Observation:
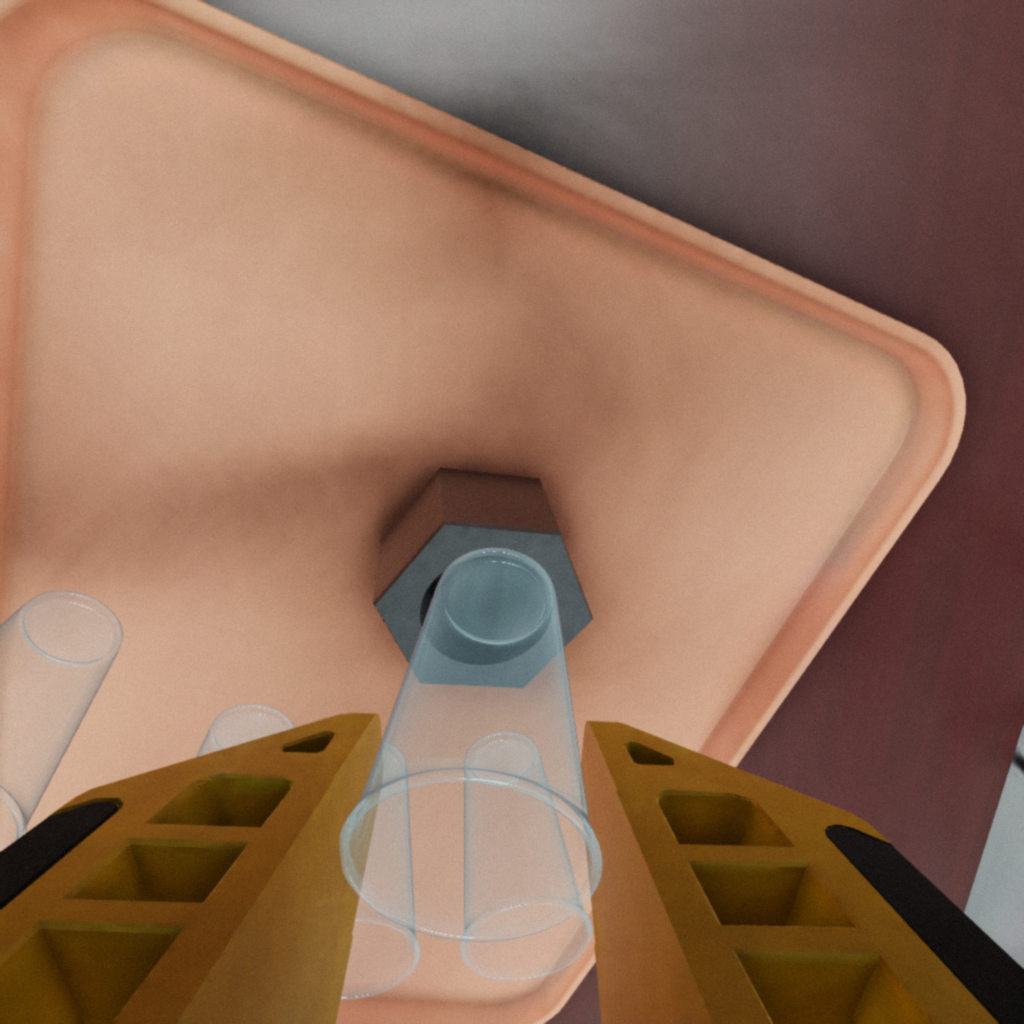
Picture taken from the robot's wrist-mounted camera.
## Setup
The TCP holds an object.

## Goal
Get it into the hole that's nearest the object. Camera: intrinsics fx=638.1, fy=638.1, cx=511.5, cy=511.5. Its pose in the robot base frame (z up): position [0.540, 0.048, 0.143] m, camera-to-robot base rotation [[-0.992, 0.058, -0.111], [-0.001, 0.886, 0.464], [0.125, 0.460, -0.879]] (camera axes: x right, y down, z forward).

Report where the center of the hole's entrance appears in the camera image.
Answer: (487, 613)

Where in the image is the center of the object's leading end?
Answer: (496, 598)

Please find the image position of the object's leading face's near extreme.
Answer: (488, 547)

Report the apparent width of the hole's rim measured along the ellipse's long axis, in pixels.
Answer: 134

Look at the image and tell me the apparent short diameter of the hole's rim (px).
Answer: 108

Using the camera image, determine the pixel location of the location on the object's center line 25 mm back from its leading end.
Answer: (487, 689)

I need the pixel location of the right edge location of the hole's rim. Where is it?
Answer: (552, 601)

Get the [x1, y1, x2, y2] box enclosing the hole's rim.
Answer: [419, 555, 552, 665]

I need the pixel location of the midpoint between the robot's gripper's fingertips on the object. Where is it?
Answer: (478, 743)

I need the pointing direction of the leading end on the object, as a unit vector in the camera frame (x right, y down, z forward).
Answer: [0.04, -0.47, 0.88]

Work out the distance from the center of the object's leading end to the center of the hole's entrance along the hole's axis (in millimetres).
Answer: 10.5

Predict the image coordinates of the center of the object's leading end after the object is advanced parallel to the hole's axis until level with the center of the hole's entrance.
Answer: (491, 569)

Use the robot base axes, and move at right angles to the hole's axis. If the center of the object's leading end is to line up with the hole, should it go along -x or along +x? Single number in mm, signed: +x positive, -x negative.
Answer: 1.0

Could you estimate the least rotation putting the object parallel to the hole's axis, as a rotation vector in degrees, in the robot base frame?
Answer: [0, -9, 0]

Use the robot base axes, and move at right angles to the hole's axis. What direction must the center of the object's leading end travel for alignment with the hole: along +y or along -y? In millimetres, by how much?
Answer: 11.2 mm +y

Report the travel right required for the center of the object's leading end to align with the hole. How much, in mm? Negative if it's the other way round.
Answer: -2.3

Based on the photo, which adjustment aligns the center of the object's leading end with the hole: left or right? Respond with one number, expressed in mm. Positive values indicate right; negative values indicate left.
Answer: -2.3

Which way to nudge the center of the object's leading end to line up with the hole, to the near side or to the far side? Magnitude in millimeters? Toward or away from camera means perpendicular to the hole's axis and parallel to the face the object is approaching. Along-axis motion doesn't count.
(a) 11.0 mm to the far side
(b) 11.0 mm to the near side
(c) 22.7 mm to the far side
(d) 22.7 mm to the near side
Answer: a

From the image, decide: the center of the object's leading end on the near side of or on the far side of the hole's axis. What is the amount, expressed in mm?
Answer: 11.0 mm to the near side

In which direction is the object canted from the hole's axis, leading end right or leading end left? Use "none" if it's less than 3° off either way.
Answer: Right

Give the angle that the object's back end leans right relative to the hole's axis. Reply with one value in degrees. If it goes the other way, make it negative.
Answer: -9
